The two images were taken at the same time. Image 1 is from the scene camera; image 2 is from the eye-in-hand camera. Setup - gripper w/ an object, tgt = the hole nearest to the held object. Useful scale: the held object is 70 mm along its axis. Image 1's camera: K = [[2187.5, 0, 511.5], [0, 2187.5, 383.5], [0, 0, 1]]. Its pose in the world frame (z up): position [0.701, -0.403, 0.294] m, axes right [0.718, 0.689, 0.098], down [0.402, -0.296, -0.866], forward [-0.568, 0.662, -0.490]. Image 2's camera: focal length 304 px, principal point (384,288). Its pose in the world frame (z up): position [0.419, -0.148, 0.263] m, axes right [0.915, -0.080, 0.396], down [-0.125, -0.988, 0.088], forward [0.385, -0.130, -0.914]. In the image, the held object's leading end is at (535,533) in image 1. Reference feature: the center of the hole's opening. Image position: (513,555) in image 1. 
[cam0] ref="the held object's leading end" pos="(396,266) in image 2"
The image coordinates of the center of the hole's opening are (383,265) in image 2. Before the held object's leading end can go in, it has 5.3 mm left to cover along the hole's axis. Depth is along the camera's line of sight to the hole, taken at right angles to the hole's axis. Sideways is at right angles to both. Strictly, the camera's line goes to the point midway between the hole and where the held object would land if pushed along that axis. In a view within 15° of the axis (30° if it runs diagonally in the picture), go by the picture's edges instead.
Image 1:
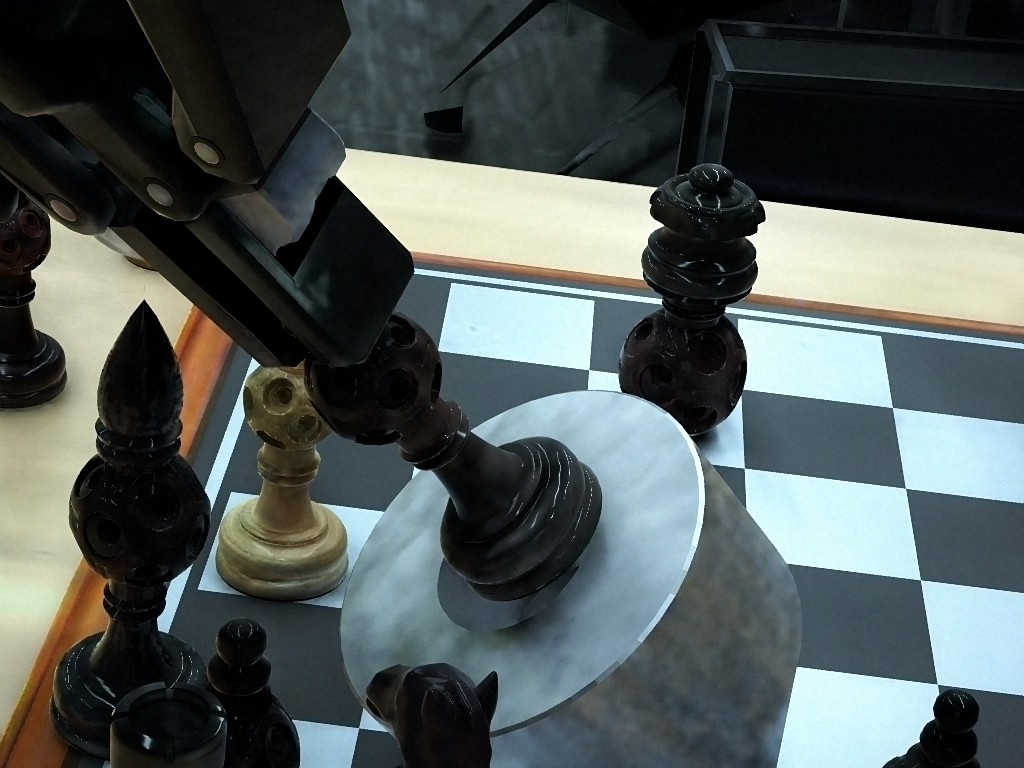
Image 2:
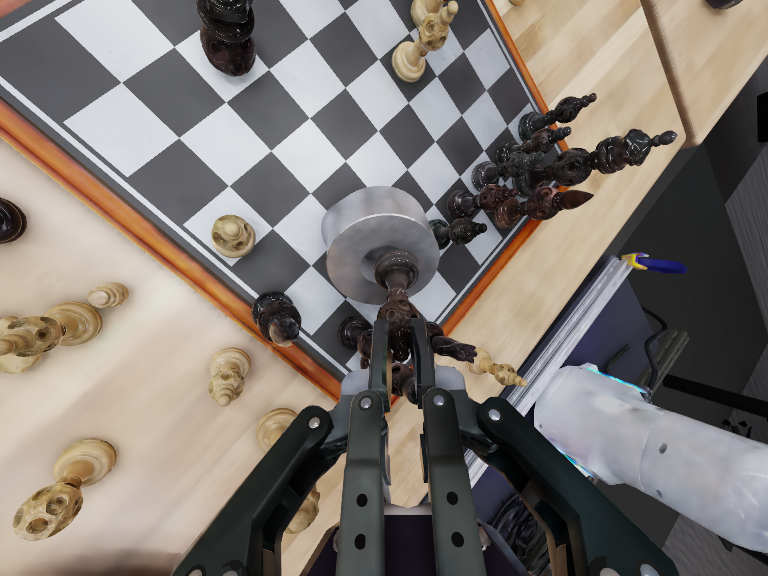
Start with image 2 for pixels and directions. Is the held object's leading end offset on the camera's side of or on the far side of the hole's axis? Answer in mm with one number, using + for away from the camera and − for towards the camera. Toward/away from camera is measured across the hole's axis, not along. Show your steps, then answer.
Image 2: leading end at (396,266), hole at (383,265)
Image 1: leading end at (535,533), hole at (513,555)
Let g be the gap along the axis, d the offset away from image 2's camera, and s the offset to the right in image 2
s ≈ 7.7 mm
In image 2 it looks 2.1 mm out along the axis: 0.62 g + 0.79 d - 0.02 s = 2.1
In image 1 it looks 0.3 mm out along the axis: 0.76 g - 0.36 d - 0.54 s = 0.3
Solving: g = 5.3 mm, d = -1.3 mm
Final answer: -1.3
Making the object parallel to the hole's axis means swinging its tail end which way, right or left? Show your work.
Leading end at (396,266)
50 mm back along its center line: (399,327)
If it were straight, that would be at (410,326)
The difference has a component of 10.2 px left
At about 1.95 px/mm, that's 10.2 / 1.95 = 5.2 mm
Its tail end leans asin(5.2 / 50) = 6° that way, so its leading end points right
Final answer: Right
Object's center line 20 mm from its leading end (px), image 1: (465,464)
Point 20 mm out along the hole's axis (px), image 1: (453,488)
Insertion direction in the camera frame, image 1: [0.51, 0.61, 0.61]
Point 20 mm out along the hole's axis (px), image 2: (387,285)
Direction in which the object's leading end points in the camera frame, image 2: [-0.01, -0.68, 0.73]
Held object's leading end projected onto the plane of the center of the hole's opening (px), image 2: (395,261)
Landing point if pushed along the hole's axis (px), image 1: (551,551)
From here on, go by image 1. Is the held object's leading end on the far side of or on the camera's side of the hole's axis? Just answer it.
Camera's side
